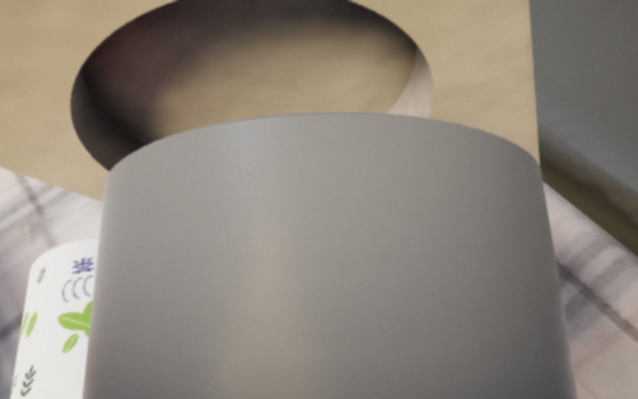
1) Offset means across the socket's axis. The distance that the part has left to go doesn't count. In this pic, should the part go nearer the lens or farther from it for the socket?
Farther
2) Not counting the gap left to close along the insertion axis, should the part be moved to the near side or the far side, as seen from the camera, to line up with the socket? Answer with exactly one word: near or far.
far
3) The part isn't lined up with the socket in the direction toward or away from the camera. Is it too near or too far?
Too near
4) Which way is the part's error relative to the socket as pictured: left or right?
Right
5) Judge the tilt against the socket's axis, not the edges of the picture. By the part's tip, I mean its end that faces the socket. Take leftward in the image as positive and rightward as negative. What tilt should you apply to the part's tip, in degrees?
7°
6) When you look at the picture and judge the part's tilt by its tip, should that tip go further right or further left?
The tip should go further left.
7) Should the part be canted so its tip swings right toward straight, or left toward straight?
Left
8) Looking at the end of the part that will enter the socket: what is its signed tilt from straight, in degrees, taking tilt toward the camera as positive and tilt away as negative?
8°
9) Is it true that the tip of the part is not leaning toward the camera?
No
